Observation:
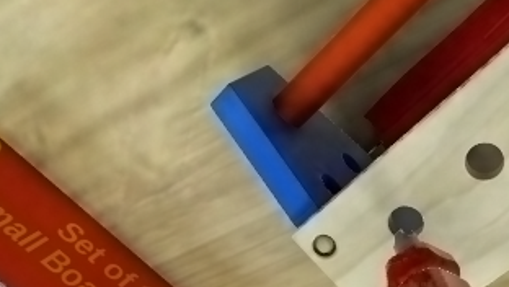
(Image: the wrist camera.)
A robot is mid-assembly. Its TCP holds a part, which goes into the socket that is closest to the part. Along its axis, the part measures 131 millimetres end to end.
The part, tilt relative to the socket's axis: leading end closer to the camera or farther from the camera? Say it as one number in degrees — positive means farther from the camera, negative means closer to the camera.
10
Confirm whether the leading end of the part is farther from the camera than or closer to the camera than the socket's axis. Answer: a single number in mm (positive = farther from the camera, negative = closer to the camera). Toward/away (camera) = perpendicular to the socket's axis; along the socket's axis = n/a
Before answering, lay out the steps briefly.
Leading end at (402, 233), socket at (405, 223)
Gap along the axis ≈ 5.7 mm
Pushed straight in, it lands at (404, 228)
Its miss has a component of 5.7 px farther from the camera
Scale that way ≈ 2.24 px/mm
Offset = 5.7 / 2.24 = 2.5 mm
Final answer: 2.5
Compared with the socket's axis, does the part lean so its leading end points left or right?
Left
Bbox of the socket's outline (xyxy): [388, 206, 423, 239]
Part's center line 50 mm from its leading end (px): (419, 275)
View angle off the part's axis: 17 degrees
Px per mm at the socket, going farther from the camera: 2.2
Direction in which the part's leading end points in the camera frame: [-0.03, -0.34, 0.94]
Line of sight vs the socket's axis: 23 degrees
